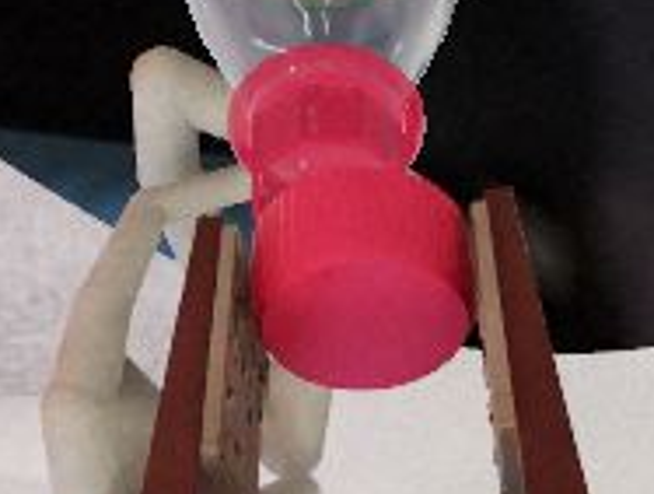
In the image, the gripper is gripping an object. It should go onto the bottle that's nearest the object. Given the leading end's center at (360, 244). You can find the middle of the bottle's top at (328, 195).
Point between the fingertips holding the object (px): (364, 268)
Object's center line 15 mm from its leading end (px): (365, 324)
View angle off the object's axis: 46°
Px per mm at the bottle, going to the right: 6.6
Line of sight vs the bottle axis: 43°
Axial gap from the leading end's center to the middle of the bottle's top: 14.0 mm
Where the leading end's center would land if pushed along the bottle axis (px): (356, 178)
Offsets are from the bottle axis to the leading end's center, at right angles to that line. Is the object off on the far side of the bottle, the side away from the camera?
No
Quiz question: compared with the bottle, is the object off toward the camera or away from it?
Toward it
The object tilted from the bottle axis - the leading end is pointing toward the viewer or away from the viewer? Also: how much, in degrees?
Toward, 1°
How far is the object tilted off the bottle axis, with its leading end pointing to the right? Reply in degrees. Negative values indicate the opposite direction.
0
